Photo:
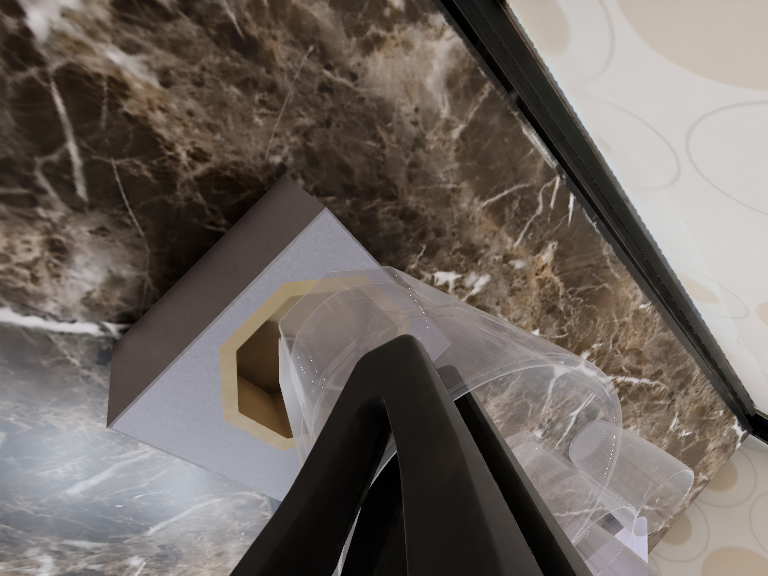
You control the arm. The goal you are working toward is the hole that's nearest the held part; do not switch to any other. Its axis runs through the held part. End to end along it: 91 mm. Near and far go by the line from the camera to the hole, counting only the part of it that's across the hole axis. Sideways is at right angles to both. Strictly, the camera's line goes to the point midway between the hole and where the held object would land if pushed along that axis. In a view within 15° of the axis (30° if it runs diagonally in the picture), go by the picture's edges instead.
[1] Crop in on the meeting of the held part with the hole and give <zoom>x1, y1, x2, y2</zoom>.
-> <zoom>180, 110, 590, 520</zoom>
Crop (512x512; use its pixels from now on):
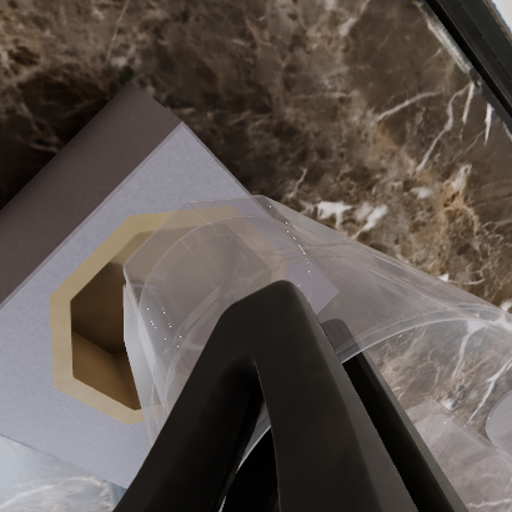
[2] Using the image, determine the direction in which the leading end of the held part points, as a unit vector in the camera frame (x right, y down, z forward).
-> [-0.42, -0.36, 0.83]
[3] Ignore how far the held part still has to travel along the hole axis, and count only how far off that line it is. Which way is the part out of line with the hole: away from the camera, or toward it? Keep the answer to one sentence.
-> It is out of line toward the camera.
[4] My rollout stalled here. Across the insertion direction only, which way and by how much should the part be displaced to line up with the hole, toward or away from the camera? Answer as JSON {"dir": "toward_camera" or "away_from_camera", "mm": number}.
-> {"dir": "away_from_camera", "mm": 6}
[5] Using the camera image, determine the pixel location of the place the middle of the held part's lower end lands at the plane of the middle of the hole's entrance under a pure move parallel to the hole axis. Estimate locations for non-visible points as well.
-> (212, 279)
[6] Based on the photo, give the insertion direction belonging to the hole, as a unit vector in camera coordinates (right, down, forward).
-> [-0.44, -0.40, 0.80]
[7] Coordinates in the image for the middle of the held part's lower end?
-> (218, 287)
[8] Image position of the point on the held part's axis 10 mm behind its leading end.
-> (230, 301)
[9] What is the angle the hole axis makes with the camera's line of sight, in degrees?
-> 39°
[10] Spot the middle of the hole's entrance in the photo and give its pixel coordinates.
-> (177, 320)
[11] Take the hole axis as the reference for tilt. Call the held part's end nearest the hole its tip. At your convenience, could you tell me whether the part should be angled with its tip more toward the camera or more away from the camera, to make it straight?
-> Toward
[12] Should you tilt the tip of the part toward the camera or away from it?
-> toward
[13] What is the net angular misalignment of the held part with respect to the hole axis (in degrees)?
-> 3°
